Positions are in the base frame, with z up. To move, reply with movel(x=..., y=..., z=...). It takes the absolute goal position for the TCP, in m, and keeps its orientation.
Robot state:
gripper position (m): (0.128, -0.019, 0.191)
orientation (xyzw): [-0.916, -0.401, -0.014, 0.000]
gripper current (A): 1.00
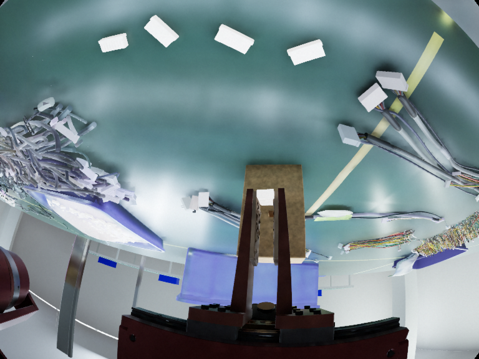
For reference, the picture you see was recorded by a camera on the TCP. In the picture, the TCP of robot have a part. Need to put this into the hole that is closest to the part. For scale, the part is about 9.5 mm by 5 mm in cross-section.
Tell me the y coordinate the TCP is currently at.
-0.019
